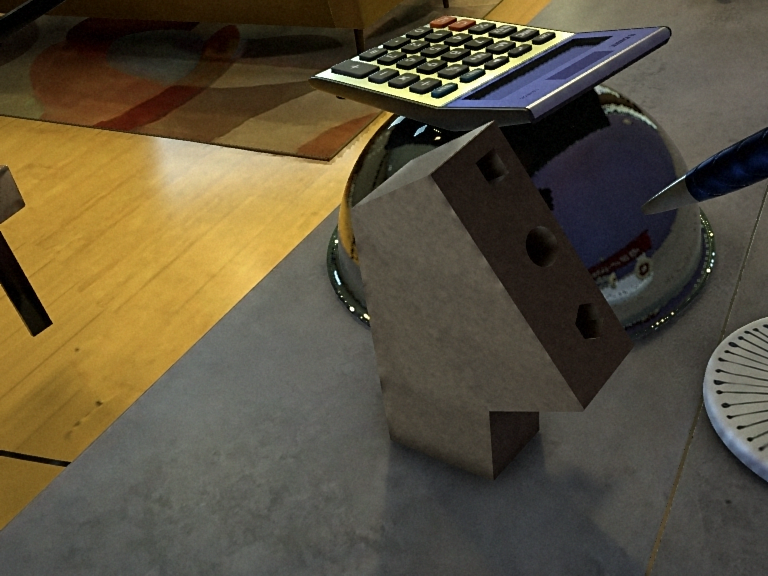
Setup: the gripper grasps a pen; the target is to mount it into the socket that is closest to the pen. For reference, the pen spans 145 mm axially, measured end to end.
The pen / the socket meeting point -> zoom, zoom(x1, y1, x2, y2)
zoom(380, 0, 730, 350)
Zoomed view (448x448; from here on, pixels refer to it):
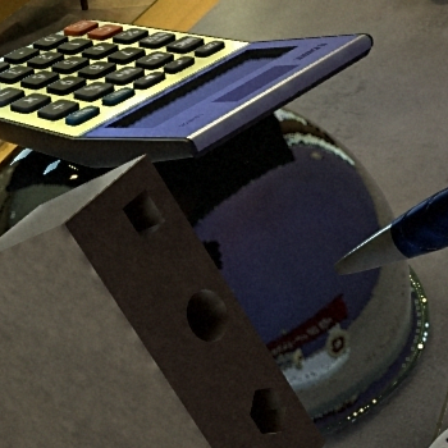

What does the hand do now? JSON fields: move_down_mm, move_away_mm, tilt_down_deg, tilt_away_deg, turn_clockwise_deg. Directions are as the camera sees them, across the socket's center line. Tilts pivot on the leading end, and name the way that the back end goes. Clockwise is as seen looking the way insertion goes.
{"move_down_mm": 2.7, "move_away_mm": -6.1, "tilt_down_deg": 9, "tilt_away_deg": -5, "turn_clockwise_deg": 0}
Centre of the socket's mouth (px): (207, 315)
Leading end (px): (338, 268)
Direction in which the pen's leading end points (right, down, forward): [-0.54, 0.30, 0.79]
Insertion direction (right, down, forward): [-0.52, 0.13, 0.84]
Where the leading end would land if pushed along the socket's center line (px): (223, 299)
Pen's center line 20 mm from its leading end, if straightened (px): (425, 245)
